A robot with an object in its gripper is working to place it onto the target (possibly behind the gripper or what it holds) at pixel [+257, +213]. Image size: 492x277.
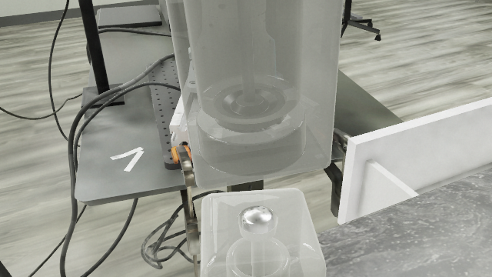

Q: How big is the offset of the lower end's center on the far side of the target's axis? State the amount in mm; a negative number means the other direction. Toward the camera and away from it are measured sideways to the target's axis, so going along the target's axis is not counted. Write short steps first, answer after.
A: Lower end at [252, 141], target at [257, 213]
Gap along the axis ≈ 28.2 mm
Pushed straight on, it lands at [252, 198]
Its miss has a component of 14.8 px to the far side
Scale that way ≈ 1.62 px/mm
Offset = 14.8 / 1.62 = 9.1 mm
So: 9.1
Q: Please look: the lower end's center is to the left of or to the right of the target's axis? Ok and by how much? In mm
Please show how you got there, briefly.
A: Lower end at [252, 141], target at [257, 213]
Gap along the axis ≈ 28.2 mm
Pushed straight on, it lands at [252, 198]
Its miss has a component of 4.6 px left
Scale that way ≈ 2.44 px/mm
Offset = 4.6 / 2.44 = 1.9 mm
So: left, 1.9 mm
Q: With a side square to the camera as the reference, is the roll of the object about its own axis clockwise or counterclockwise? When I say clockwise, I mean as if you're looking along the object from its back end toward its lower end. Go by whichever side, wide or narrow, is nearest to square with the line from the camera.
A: counterclockwise
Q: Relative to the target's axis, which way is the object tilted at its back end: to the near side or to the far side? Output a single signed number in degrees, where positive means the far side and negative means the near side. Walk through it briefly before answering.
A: If it were straight, the object would be seen about 58° from end-on
It's seen about 55° from end-on
Its back end leans 58 - 55 = 3° to the near side, so its lower end points to the far side
So: -3
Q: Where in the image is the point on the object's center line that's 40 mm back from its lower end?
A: [246, 41]
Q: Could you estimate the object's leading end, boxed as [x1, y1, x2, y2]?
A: [185, 102, 333, 193]
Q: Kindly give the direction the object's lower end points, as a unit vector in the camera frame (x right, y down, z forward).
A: [0.06, 0.82, 0.57]
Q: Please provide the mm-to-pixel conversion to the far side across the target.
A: 1.7
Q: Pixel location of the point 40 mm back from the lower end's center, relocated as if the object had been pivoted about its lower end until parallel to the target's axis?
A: [250, 39]
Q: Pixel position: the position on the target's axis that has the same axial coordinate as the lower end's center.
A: [257, 154]
